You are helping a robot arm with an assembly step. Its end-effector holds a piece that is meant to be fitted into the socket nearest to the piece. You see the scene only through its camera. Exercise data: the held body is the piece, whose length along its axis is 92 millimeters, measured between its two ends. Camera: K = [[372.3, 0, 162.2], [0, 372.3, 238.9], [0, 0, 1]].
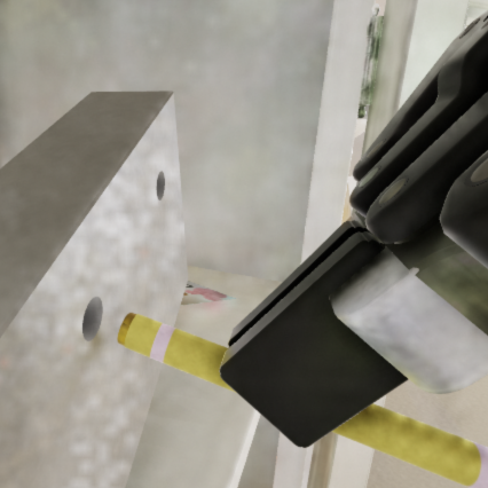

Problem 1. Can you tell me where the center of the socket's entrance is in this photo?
[93, 318]
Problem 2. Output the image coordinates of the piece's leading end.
[123, 327]
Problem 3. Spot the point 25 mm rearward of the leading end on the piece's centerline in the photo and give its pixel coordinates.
[230, 369]
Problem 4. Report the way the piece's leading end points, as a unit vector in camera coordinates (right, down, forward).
[-0.93, -0.31, 0.22]
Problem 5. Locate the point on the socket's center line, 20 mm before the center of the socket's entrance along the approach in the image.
[185, 333]
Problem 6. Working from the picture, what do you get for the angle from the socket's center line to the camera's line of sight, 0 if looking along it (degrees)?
65.9
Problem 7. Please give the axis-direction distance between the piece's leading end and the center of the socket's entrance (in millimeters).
4.4
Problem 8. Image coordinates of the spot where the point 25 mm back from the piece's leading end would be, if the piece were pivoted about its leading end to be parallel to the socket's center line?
[234, 346]
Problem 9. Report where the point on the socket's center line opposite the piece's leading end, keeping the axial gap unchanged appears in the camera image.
[112, 321]
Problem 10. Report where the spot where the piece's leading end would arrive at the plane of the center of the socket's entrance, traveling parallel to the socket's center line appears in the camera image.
[105, 324]
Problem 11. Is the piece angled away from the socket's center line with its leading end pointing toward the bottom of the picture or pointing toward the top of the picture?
up
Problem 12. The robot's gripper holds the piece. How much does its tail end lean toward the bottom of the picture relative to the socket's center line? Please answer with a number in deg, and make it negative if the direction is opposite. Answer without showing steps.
11.3
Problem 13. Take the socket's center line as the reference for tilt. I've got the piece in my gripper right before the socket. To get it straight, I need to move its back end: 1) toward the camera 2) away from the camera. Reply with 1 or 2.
1
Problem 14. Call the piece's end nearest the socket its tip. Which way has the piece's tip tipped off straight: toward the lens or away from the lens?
Toward the lens, by 5.6°.
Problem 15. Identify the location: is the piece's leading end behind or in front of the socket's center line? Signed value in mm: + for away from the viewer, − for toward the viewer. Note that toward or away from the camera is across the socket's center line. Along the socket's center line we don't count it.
7.6
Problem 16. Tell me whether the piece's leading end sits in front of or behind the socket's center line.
behind
